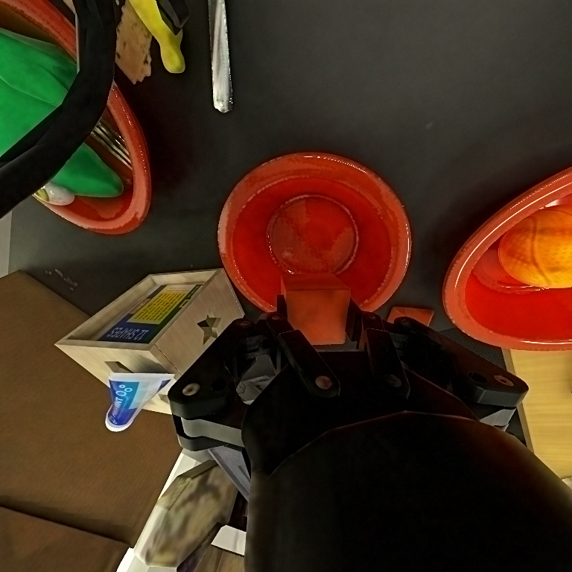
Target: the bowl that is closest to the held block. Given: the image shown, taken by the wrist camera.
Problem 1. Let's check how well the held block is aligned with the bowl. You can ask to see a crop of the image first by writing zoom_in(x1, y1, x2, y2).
zoom_in(170, 80, 470, 380)
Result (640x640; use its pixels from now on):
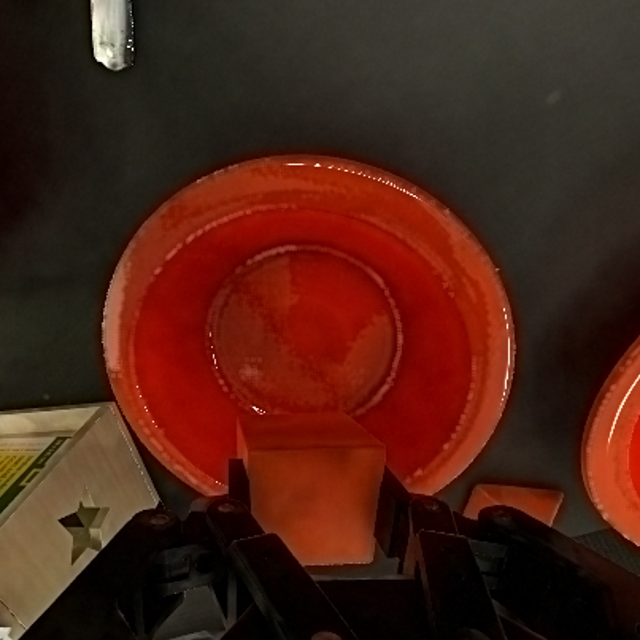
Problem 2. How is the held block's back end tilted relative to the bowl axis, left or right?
right
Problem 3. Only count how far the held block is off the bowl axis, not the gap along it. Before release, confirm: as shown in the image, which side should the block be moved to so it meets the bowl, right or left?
Left
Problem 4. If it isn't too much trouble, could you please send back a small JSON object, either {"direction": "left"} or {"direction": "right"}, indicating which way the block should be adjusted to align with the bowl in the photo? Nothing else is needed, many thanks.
{"direction": "left"}
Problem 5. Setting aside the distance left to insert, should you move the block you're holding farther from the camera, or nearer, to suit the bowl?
Nearer
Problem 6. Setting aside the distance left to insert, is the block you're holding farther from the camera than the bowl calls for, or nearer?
Farther
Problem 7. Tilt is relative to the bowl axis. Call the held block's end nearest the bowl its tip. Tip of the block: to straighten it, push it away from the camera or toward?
Toward
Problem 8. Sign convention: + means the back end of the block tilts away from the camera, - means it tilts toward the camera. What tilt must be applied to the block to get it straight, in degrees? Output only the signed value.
+19
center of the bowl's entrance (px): (285, 393)
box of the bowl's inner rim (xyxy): [129, 208, 472, 509]
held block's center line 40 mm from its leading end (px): (305, 509)
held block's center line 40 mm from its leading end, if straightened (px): (273, 531)
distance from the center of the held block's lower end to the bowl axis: 25.0 mm
